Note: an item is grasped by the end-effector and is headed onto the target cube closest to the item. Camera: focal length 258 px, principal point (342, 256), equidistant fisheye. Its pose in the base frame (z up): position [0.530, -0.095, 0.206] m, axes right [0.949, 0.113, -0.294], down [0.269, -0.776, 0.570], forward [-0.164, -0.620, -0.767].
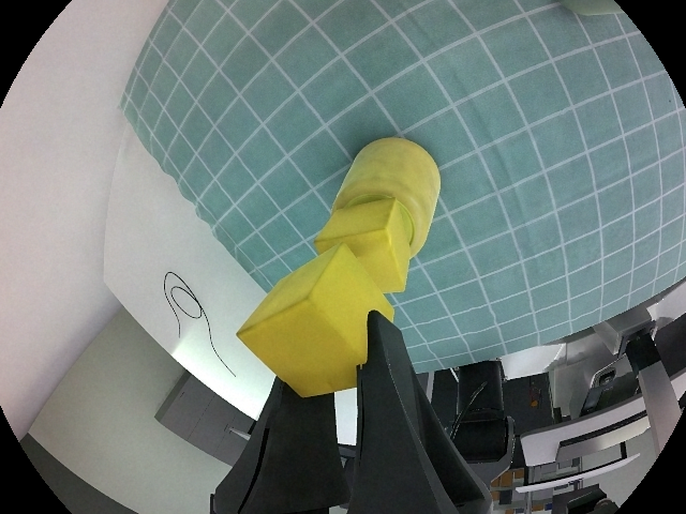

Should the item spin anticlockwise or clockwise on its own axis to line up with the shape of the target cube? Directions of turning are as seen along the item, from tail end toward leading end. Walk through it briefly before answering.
Across its leading end, its midline runs from (308, 261) to (359, 324)
Matched to the target cube, that would run from (320, 257) to (348, 327)
So it's rolled about 18° anticlockwise
=> Clockwise
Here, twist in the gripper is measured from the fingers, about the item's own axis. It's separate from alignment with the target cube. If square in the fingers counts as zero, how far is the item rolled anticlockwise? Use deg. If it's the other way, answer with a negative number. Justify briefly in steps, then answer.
Across its leading end, its midline runs from (308, 261) to (359, 324)
Square in the fingers, that would run from (309, 260) to (358, 325)
So it's rolled about 2° anticlockwise
=> 2
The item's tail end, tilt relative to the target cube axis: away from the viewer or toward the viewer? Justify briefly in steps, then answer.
If it were straight, the item would be seen about 48° from end-on
It's seen about 39° from end-on
Its tail end leans 48 - 39 = 9° toward the viewer, so its leading end points away from the viewer
=> Toward
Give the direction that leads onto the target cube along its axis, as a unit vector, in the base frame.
[0.00, 0.00, -1.00]
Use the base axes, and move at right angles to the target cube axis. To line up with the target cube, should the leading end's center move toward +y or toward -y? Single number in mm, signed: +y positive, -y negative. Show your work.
Move to the right ≈ 4.7 mm, along [0.99, -0.17, 0.00]
Move away from the viewer ≈ -0.6 mm, along [-0.17, -0.99, 0.00]
y: 4.7 × -0.17 + -0.6 × -0.99 = -0.2 mm
=> -0.2
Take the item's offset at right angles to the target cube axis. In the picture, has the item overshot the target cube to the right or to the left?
It has overshot to the left.
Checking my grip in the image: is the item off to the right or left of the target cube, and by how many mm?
Left, 4.7 mm
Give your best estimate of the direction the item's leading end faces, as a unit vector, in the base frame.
[-0.03, -0.16, -0.99]
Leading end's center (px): (335, 295)
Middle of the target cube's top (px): (359, 267)
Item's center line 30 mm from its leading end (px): (309, 349)
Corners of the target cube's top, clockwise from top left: (311, 241), (386, 228), (405, 292), (338, 297)
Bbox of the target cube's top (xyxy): [311, 228, 405, 297]
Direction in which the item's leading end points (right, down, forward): [0.24, -0.44, 0.86]
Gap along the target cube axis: 20.6 mm
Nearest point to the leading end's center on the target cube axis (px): (346, 298)
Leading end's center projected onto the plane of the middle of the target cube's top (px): (349, 264)
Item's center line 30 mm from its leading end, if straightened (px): (305, 356)
